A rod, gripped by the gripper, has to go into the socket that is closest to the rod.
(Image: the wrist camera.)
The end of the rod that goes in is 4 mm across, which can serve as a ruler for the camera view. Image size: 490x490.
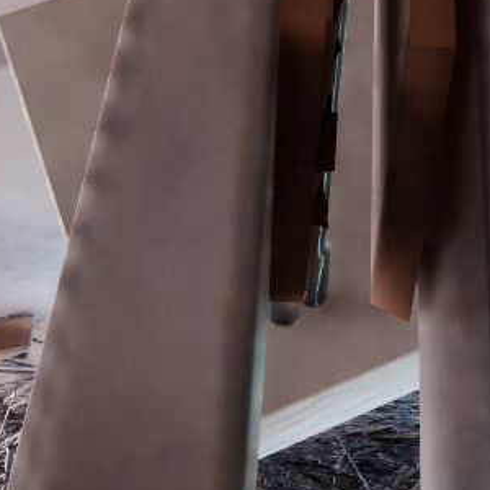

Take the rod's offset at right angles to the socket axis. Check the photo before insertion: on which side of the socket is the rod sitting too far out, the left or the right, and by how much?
The right, 3.5 mm
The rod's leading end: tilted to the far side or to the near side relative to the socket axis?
near side
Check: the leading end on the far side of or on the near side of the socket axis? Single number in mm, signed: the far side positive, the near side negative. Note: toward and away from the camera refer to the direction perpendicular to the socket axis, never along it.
1.6
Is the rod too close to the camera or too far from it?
Too far
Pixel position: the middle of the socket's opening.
(283, 307)
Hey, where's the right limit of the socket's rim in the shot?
(301, 309)
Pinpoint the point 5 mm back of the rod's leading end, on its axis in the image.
(313, 279)
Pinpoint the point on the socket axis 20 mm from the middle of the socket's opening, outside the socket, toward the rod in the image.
(287, 255)
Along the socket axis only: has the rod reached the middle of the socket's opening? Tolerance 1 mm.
yes
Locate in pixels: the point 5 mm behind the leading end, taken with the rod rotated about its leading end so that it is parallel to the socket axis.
(313, 286)
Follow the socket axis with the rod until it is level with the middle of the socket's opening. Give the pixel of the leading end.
(311, 298)
